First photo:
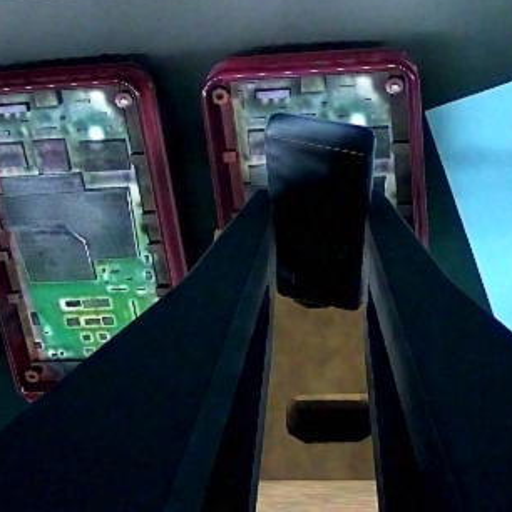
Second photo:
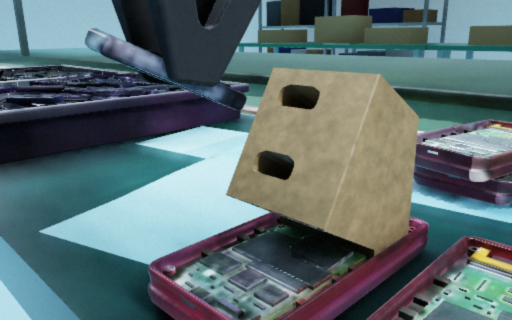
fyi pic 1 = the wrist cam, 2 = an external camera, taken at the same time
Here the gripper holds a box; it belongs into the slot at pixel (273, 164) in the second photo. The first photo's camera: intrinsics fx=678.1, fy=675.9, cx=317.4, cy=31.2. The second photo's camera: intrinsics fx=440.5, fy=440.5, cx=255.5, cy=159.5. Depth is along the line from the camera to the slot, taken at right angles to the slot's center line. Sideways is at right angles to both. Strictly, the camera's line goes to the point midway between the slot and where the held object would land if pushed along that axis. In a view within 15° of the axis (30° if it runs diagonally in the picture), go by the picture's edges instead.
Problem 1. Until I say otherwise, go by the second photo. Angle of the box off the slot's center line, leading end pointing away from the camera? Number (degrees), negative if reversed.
-5.2
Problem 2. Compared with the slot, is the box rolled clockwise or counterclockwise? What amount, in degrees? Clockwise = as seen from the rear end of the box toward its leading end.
11.7° clockwise
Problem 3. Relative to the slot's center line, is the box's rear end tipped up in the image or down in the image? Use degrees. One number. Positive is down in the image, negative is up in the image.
7.1
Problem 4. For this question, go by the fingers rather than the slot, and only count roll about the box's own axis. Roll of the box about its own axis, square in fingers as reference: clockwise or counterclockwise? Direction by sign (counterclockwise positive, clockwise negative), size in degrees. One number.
-12.6
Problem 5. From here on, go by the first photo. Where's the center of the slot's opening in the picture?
[331, 288]
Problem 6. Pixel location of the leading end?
[319, 293]
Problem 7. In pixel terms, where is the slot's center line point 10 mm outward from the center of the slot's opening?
[326, 269]
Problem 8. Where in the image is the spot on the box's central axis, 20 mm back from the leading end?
[319, 232]
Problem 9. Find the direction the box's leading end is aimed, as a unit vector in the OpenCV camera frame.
[0.00, 0.76, 0.65]
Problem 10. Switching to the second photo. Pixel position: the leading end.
[233, 98]
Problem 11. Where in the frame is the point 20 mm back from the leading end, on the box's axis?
[180, 76]
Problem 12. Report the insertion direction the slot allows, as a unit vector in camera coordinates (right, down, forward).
[0.61, 0.31, 0.73]
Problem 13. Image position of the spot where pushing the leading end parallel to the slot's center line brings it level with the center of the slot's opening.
[283, 130]
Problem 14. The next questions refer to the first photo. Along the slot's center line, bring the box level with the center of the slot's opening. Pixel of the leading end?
[335, 347]
